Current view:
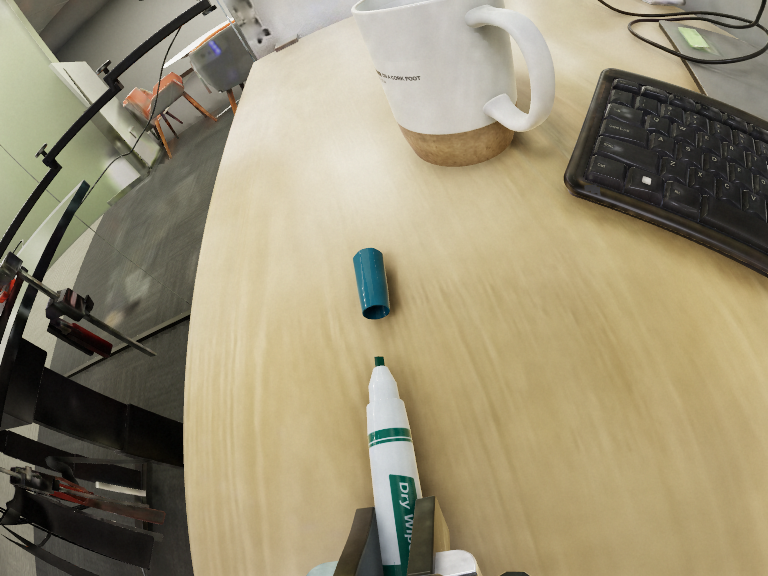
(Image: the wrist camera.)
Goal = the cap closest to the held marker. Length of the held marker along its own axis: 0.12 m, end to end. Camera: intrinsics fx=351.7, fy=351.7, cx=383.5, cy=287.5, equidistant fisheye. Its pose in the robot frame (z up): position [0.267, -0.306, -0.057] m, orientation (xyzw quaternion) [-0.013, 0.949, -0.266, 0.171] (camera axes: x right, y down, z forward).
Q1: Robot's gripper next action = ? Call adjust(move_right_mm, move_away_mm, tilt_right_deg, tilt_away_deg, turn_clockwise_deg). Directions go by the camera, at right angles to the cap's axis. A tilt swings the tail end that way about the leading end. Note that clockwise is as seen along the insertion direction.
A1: adjust(2.1, 4.0, 1, 4, 0)
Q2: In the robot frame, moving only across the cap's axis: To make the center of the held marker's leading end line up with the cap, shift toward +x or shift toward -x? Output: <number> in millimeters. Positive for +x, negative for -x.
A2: -0.9
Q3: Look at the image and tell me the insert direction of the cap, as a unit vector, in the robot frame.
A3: [0.27, -0.96, -0.01]
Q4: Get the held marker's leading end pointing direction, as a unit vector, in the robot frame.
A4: [0.27, -0.96, -0.08]
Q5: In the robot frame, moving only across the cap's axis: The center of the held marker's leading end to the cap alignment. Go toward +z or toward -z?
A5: -z
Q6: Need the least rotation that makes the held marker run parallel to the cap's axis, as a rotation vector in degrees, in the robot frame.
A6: [-4, -1, 0]
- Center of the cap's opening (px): (376, 312)
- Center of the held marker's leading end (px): (377, 355)
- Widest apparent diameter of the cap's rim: 26 px
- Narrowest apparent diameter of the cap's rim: 14 px
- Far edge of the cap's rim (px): (377, 319)
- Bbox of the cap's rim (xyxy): [363, 305, 389, 319]
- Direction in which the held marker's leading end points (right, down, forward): [-0.12, -0.76, 0.63]
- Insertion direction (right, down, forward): [-0.14, -0.80, 0.58]
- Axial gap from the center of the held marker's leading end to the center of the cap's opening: 24.8 mm
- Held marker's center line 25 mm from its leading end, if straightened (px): (385, 408)
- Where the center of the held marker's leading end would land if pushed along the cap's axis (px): (371, 308)
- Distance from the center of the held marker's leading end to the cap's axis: 4.5 mm
